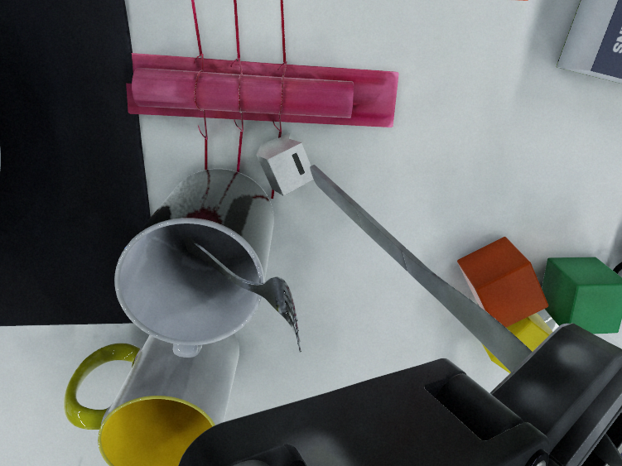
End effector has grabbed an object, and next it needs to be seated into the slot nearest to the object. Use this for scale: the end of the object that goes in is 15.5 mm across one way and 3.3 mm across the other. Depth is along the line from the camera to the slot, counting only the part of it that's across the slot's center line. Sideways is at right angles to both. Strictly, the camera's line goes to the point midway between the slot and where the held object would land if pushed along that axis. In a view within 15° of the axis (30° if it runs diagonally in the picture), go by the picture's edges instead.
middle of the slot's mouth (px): (298, 164)
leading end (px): (314, 173)
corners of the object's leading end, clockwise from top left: (308, 166), (313, 164), (319, 180), (314, 182)
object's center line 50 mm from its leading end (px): (346, 202)
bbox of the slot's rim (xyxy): [291, 152, 305, 175]
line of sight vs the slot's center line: 23.9°
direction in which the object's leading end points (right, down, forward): [-0.44, -0.34, 0.83]
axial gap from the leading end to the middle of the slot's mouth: 0.0308 m
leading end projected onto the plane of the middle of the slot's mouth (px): (296, 166)
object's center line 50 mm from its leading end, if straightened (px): (351, 189)
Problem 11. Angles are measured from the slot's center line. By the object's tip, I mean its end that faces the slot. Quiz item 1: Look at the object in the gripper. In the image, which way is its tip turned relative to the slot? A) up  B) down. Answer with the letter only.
A
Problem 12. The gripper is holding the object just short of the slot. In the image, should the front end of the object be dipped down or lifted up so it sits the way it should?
down
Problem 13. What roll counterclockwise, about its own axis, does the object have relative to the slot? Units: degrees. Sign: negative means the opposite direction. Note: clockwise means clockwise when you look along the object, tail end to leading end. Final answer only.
-0.5
